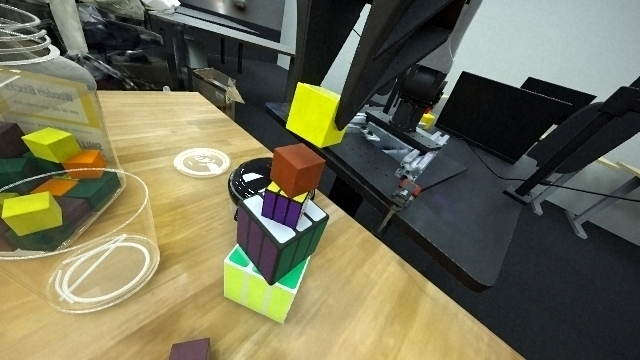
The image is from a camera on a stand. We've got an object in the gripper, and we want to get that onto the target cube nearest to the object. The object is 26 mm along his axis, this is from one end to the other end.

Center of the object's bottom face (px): (314, 135)
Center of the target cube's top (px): (300, 154)
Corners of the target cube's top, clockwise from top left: (273, 147), (302, 142), (326, 160), (298, 169)
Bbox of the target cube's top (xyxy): [273, 142, 326, 169]
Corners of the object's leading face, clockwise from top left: (284, 128), (309, 125), (340, 143), (320, 148)
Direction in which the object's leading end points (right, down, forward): [-0.34, 0.81, 0.47]

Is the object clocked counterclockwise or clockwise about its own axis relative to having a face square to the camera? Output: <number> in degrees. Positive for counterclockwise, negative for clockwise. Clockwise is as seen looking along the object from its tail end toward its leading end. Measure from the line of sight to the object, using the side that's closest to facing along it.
-28

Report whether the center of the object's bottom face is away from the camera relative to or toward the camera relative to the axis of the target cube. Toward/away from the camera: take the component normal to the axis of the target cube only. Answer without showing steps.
Toward

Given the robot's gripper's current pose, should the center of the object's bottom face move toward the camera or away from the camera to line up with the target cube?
Away

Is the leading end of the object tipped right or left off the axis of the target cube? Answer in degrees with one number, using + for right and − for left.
-4

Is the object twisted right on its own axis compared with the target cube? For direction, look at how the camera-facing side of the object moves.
Yes

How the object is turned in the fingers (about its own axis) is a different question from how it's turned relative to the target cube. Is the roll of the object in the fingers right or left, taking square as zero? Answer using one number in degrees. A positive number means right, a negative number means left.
-1

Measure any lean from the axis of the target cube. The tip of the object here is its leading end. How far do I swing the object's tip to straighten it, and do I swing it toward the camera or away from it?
6°, away from the camera
